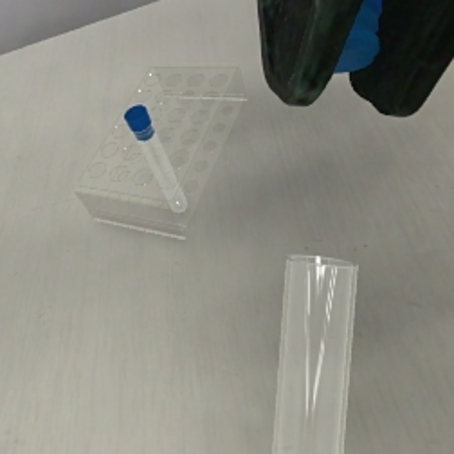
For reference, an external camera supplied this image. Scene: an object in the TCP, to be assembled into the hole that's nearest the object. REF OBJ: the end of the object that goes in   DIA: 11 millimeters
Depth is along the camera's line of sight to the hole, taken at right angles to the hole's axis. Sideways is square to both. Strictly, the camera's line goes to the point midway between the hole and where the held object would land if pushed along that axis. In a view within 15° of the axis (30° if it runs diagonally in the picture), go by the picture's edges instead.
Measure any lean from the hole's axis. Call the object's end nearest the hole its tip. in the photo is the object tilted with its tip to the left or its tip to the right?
right

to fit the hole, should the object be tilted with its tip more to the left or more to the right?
left

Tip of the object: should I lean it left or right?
Left.

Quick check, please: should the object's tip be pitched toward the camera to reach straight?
No

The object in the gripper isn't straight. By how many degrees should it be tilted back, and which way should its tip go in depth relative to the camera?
8°, tip away from the camera

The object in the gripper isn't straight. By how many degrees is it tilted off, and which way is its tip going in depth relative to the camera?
8°, tip toward the camera

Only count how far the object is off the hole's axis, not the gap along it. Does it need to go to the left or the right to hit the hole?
left

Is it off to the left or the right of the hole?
right

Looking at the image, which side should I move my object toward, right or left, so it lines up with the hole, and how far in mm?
Left, 1.3 mm
